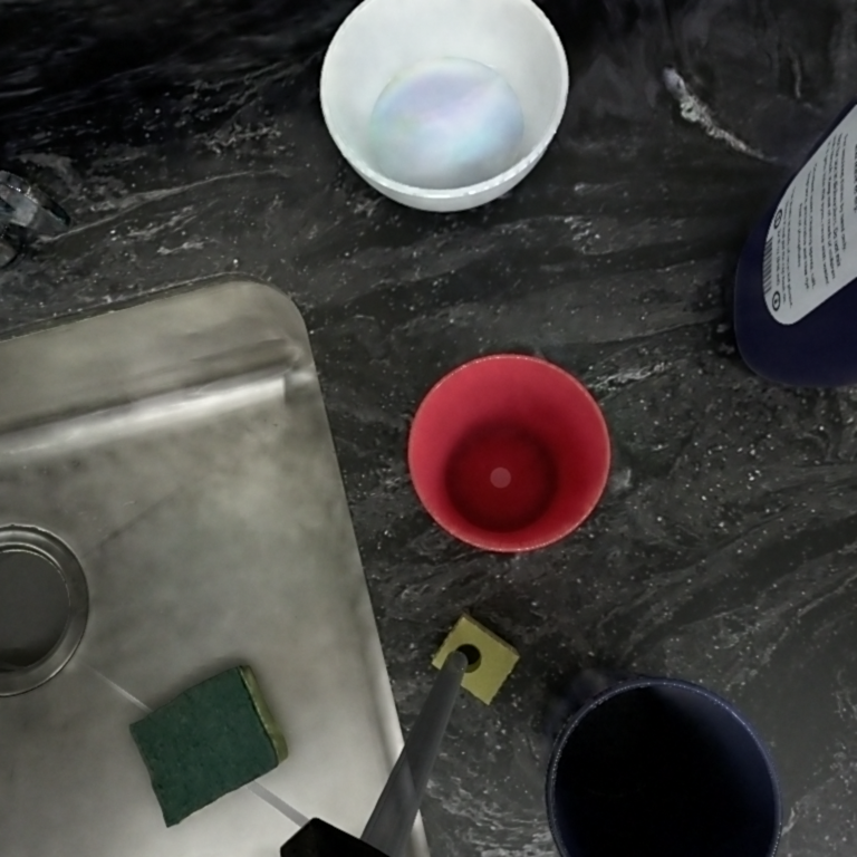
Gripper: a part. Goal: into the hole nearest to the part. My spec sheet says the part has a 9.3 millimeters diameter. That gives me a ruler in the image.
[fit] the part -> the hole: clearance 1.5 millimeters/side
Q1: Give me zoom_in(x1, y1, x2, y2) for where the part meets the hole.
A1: zoom_in(400, 600, 520, 720)
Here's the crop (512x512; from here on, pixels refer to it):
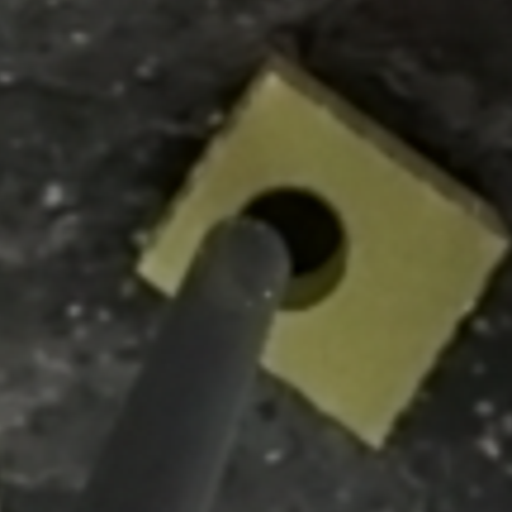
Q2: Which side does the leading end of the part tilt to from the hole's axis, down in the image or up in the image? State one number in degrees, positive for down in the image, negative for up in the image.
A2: -6
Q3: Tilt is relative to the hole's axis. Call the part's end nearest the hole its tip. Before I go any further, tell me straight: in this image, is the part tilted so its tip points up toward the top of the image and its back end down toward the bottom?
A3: Yes
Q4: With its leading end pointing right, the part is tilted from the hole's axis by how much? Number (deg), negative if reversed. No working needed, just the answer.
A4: 4
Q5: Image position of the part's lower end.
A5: (241, 264)
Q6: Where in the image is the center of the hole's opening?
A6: (288, 248)
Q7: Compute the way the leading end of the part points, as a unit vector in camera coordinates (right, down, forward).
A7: [0.12, 0.08, 0.99]
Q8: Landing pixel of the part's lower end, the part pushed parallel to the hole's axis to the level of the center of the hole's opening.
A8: (243, 255)
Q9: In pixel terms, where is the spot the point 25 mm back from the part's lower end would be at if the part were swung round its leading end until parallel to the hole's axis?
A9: (236, 294)
